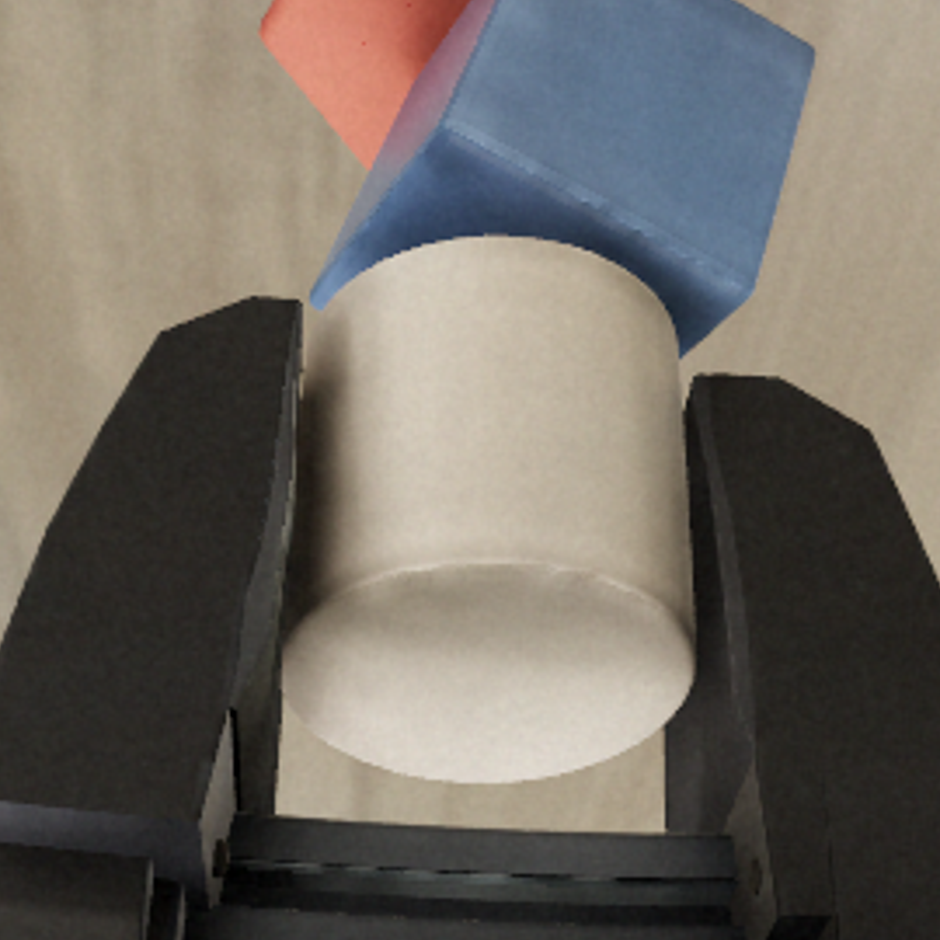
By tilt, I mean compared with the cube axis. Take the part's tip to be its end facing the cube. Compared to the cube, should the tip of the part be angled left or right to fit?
Right.
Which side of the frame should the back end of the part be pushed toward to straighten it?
Left
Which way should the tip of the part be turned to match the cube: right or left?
Right
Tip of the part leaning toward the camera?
No
